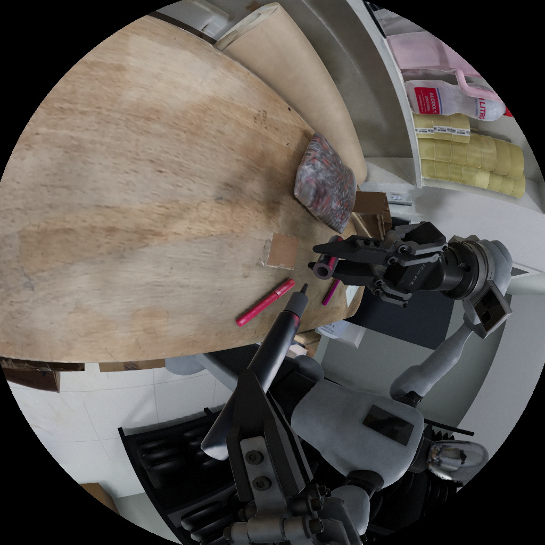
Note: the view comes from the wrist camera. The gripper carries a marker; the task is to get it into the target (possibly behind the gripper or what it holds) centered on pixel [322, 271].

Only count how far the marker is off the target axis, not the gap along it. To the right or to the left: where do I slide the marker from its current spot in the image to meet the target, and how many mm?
To the right, 5.6 mm
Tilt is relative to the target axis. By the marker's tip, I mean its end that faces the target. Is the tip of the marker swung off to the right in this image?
No.
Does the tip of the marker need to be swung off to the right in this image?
Yes.
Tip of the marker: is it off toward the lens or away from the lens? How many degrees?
Toward the lens, 4°
